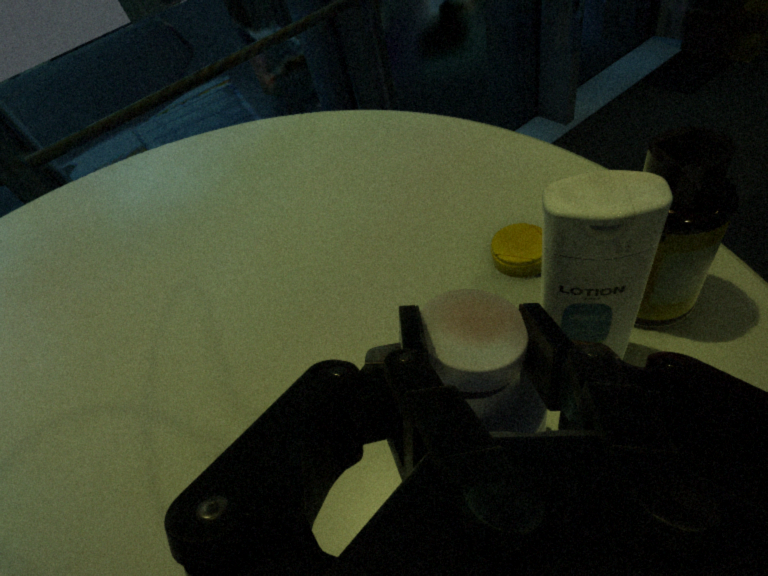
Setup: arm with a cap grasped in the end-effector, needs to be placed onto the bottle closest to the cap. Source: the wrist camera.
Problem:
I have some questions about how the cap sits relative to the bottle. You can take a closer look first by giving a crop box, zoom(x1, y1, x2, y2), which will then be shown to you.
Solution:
zoom(380, 290, 530, 440)
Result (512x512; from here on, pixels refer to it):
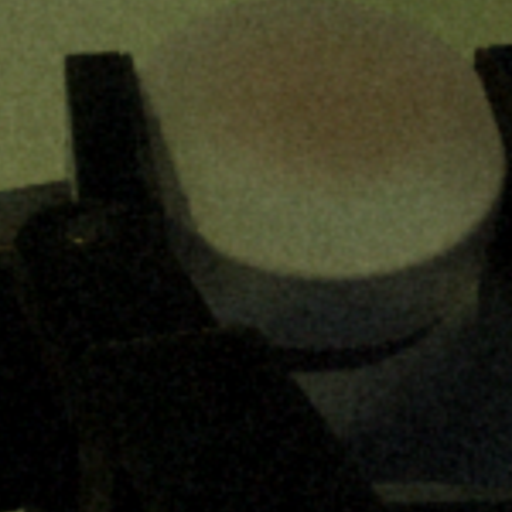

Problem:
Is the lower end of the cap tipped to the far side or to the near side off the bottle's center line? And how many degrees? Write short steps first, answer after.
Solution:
Lower end at [303, 197]
10 mm back along its center line: [312, 135]
If it were straight, that would be at [294, 144]
The difference has a component of 7.5 px to the far side
At about 7.84 px/mm, that's 7.5 / 7.84 = 1.0 mm
Its top leans asin(1.0 / 10) = 6° that way, so its lower end points to the near side
=> near side, 6 degrees

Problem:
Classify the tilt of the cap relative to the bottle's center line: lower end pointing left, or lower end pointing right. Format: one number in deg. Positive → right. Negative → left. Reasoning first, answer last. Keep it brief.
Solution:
Lower end at [303, 197]
10 mm back along its center line: [312, 135]
If it were straight, that would be at [294, 144]
The difference has a component of 18.9 px right
At about 9.7 px/mm, that's 18.9 / 9.7 = 1.9 mm
Its top leans asin(1.9 / 10) = 11° that way, so its lower end points left
=> -11

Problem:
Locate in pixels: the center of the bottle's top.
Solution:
[313, 231]

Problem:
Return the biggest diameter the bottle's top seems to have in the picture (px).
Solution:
314 px

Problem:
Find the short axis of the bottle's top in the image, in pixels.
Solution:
265 px

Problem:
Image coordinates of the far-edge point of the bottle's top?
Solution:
[292, 107]

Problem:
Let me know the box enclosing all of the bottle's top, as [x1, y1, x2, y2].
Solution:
[159, 107, 472, 373]

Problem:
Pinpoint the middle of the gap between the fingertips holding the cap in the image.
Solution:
[295, 131]

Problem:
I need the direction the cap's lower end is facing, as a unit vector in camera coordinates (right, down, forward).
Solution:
[0.04, 0.74, 0.68]

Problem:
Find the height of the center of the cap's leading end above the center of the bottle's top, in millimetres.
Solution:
6.8 mm

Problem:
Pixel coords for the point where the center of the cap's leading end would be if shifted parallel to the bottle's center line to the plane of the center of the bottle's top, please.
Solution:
[309, 231]

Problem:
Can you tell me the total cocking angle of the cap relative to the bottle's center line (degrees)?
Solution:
13 degrees
